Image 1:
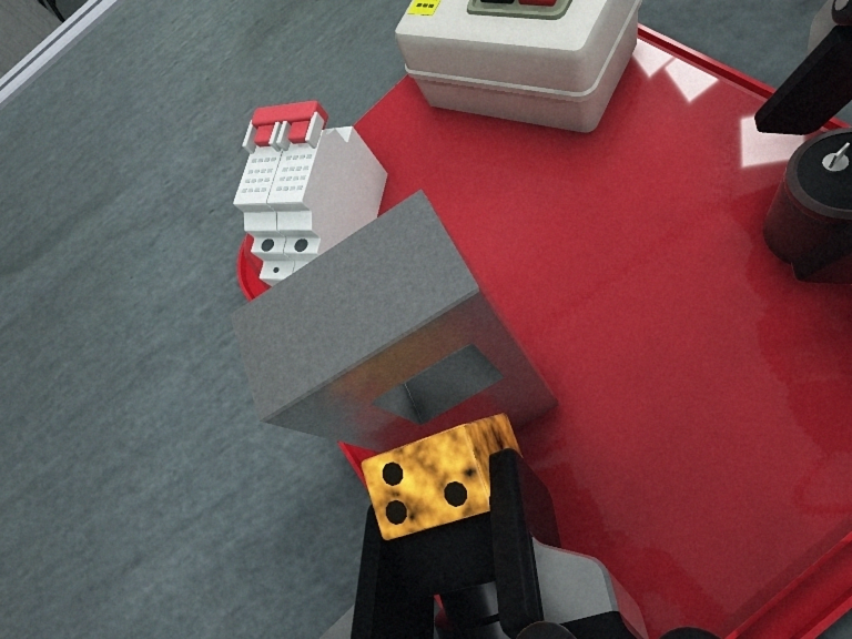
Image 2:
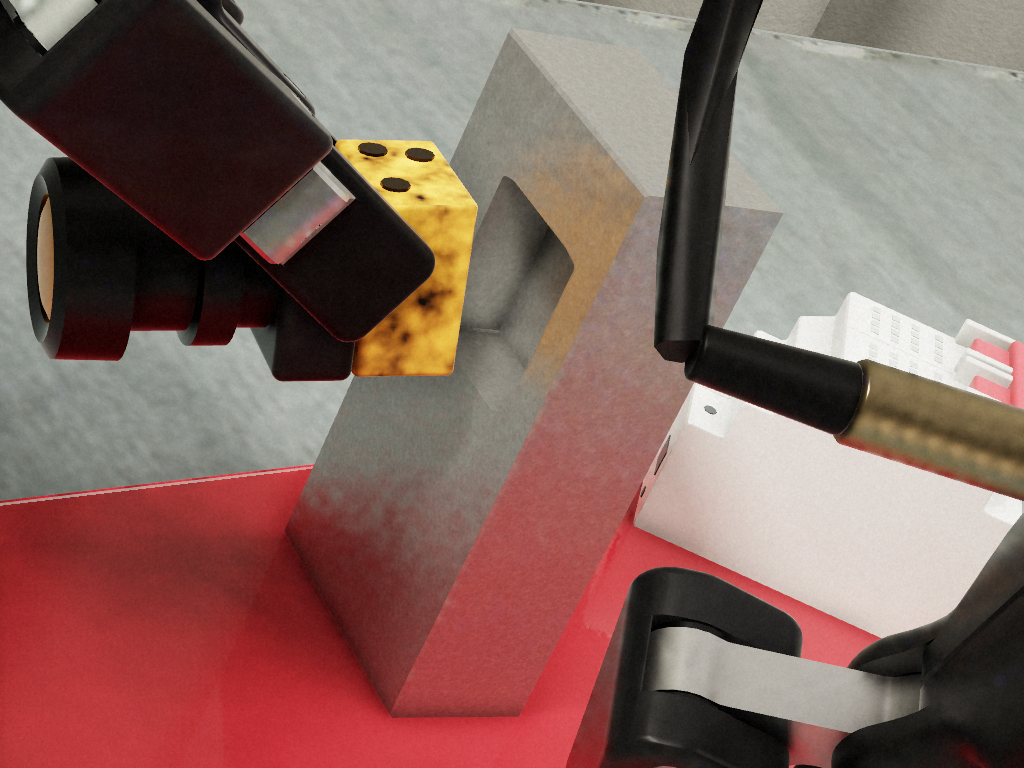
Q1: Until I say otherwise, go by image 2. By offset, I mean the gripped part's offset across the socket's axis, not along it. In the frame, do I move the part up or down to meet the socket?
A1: down

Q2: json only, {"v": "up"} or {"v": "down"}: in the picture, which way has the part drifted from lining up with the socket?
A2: {"v": "up"}

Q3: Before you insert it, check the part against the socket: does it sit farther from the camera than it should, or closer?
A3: Farther

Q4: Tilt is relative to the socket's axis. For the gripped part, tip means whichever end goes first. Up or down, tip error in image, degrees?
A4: Up 5.8°

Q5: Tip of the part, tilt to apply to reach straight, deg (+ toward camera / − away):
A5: -15.0°

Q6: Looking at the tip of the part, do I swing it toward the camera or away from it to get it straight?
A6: Away

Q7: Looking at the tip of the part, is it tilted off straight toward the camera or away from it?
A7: Toward
